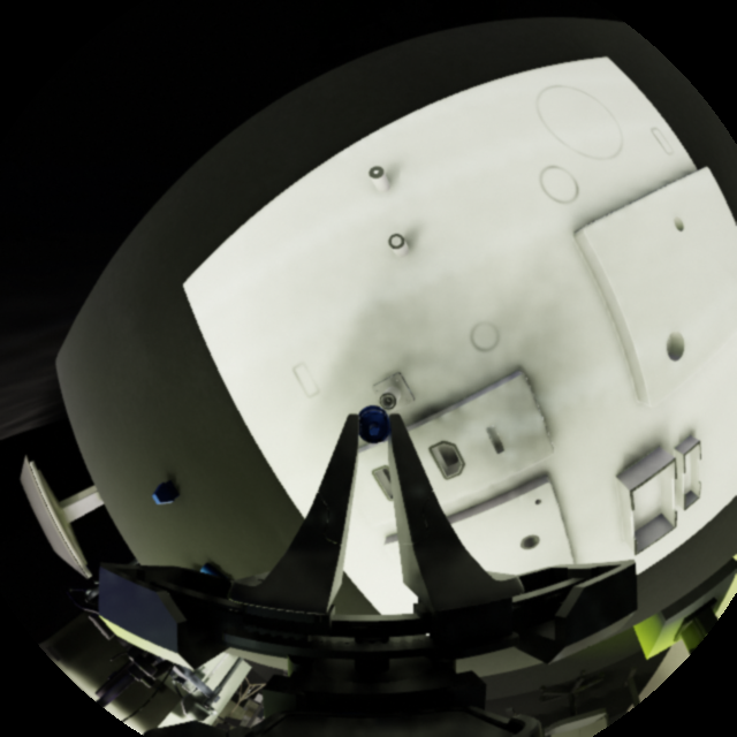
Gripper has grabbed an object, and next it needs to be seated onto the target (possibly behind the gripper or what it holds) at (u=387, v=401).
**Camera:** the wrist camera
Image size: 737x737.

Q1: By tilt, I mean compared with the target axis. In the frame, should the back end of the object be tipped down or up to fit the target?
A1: down
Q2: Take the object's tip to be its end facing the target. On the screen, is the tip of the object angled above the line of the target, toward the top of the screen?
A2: No
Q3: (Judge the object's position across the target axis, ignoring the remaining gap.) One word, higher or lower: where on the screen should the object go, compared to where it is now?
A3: higher
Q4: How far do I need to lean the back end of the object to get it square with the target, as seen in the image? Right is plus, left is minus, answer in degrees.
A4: -15°
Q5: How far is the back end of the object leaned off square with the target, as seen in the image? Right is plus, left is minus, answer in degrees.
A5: 15°
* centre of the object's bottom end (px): [372, 421]
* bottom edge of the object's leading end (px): [372, 436]
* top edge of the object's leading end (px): [372, 405]
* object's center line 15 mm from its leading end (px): [374, 427]
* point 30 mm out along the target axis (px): [373, 421]
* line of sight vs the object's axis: 11 deg
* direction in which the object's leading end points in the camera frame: [-0.02, -0.01, 1.00]
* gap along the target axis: 15.1 mm
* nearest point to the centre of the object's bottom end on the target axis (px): [381, 410]
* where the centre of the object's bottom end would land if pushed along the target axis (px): [379, 411]
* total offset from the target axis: 6.6 mm
